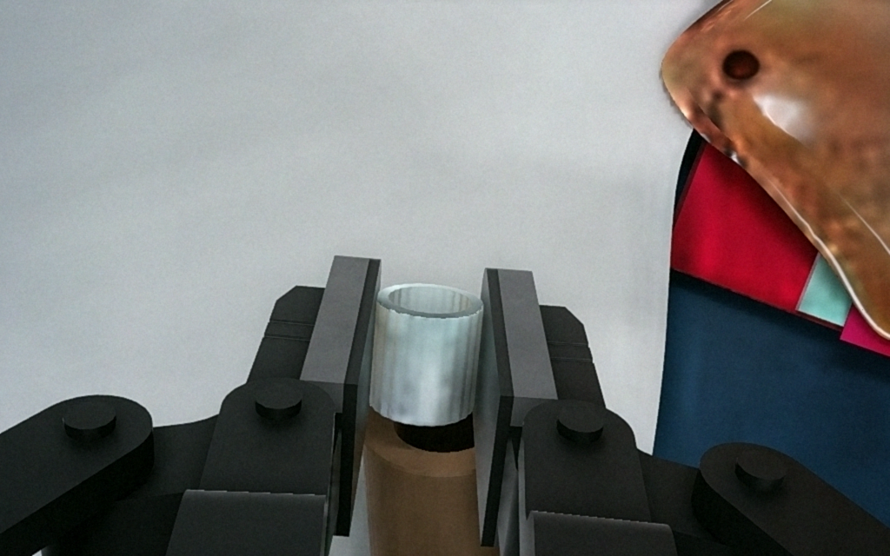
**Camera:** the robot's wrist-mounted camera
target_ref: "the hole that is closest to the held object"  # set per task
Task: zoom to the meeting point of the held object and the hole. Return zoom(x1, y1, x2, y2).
zoom(190, 176, 570, 556)
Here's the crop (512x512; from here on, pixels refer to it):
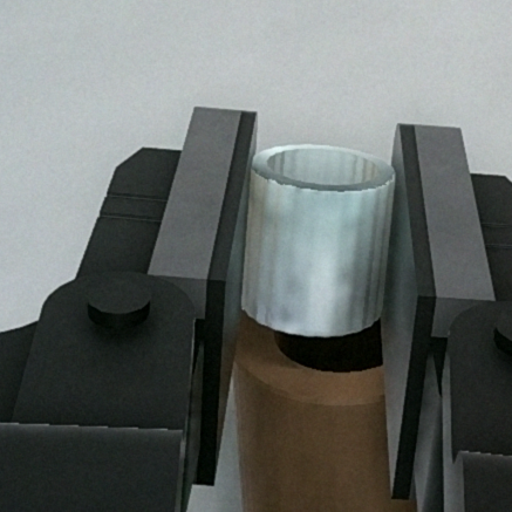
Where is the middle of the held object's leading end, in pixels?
[310, 308]
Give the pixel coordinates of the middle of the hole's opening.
[344, 330]
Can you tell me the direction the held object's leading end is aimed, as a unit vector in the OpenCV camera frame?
[-0.09, 0.95, 0.29]
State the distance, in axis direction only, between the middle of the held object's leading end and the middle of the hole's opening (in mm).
7.7 mm
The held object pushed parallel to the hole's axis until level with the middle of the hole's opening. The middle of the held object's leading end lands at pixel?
[313, 366]
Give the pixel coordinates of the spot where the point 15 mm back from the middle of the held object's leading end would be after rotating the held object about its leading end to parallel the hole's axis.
[305, 188]
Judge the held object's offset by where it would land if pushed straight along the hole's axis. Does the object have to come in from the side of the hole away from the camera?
No
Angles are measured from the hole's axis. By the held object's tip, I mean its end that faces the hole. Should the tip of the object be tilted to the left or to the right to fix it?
The tip should be tilted to the right.
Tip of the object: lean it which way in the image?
Right
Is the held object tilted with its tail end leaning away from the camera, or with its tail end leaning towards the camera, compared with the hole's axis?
away
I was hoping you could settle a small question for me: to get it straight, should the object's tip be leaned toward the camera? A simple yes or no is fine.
No
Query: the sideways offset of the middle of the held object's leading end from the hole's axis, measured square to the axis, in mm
7.8 mm
